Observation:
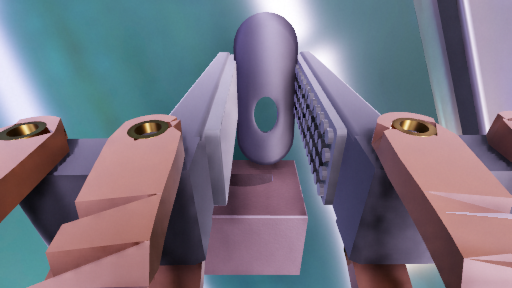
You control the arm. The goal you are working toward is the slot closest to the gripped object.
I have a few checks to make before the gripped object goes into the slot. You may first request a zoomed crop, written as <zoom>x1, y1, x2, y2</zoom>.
<zoom>110, 0, 380, 270</zoom>
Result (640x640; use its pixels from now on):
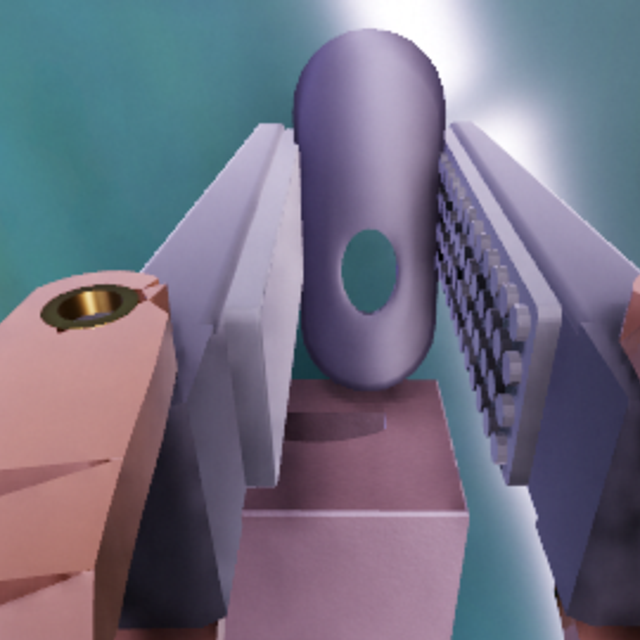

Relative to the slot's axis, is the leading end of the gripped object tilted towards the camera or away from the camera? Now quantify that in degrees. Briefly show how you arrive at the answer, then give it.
If it were straight, the gripped object would be seen about 56° from end-on
It's seen about 66° from end-on
Its back end leans 66 - 56 = 10° away from the camera, so its leading end points towards the camera
Answer: towards, 10 degrees

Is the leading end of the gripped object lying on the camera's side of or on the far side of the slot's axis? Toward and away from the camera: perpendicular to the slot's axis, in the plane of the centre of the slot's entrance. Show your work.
Leading end at [368, 386], slot at [315, 426]
Gap along the axis ≈ 5.5 mm
Pushed straight in, it lands at [367, 411]
Its miss has a component of 15.4 px away from the camera
Scale that way ≈ 3.43 px/mm
Offset = 15.4 / 3.43 = 4.5 mm
Answer: far side

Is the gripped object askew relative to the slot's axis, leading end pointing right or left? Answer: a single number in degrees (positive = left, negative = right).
-1

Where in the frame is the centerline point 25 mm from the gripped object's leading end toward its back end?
[368, 246]

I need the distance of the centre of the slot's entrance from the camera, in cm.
10.9 cm

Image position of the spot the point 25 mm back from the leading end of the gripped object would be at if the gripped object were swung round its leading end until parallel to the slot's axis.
[372, 254]

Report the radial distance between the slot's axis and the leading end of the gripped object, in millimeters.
10.3 mm
